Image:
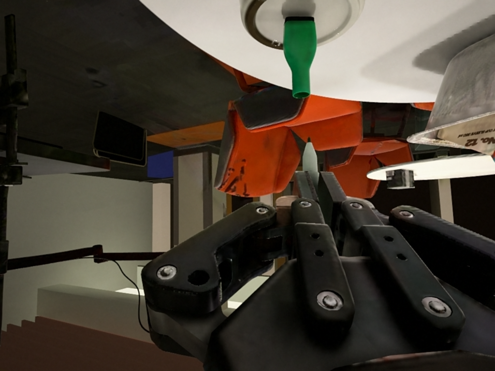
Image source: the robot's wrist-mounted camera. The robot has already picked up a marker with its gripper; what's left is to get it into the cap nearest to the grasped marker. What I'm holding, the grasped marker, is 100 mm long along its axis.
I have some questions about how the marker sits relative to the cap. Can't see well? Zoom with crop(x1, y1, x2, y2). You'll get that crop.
crop(230, 70, 350, 190)
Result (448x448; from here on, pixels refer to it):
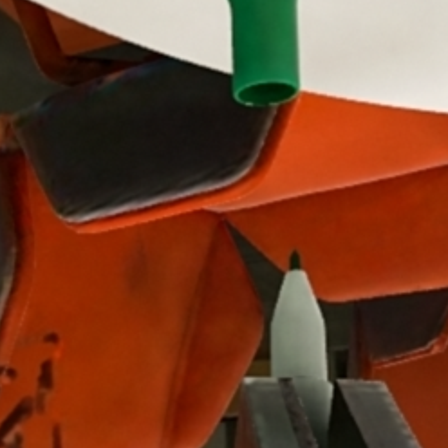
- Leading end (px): (294,246)
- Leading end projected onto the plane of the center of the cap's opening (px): (289,103)
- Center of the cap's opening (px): (266,93)
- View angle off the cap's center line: 68 degrees
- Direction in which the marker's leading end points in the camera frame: [0.03, -0.95, 0.32]
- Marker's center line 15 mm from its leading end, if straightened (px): (297,337)
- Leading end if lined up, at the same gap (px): (271,239)
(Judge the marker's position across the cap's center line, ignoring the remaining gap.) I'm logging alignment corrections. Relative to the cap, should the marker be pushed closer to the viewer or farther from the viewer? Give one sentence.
It should be pushed closer to the viewer.
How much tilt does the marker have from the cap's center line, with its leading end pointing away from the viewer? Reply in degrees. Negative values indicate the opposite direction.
14
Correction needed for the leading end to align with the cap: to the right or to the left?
Left
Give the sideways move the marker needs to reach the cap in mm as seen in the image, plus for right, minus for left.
-4 mm
